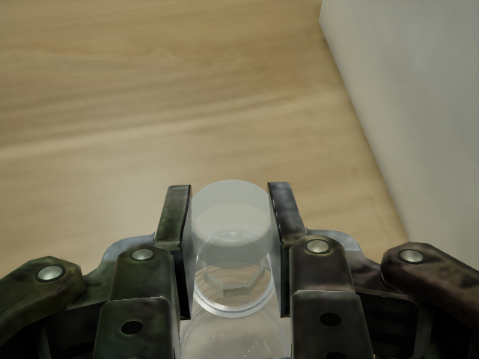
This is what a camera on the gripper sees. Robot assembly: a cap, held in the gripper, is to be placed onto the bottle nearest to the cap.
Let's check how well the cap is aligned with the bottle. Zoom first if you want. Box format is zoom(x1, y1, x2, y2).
zoom(180, 150, 340, 310)
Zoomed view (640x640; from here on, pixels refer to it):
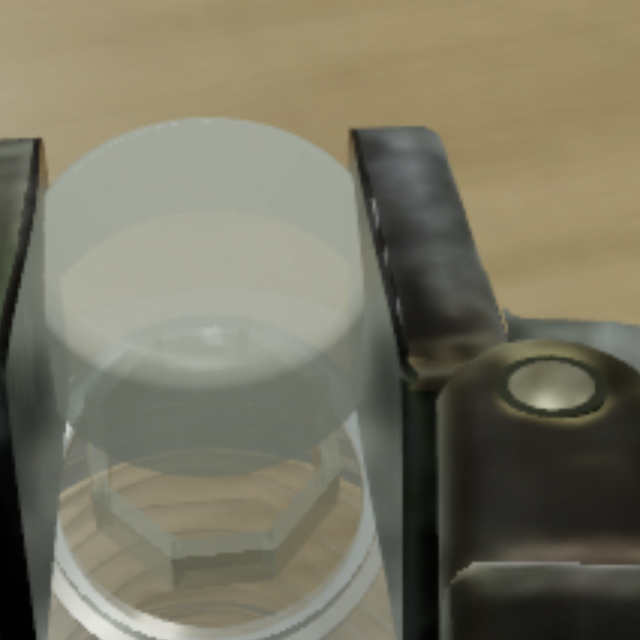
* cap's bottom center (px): (208, 336)
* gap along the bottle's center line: 7.4 mm
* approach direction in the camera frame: [-0.01, 0.49, 0.87]

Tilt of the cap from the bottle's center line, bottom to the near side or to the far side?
near side

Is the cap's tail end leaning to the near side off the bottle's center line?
no
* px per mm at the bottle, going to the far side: 12.5
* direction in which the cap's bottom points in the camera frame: [0.03, 0.72, 0.70]

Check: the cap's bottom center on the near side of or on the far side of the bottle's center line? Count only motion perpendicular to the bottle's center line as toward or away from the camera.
far side
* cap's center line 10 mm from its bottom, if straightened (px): (207, 278)
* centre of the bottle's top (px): (211, 433)
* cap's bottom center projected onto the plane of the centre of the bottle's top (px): (208, 375)
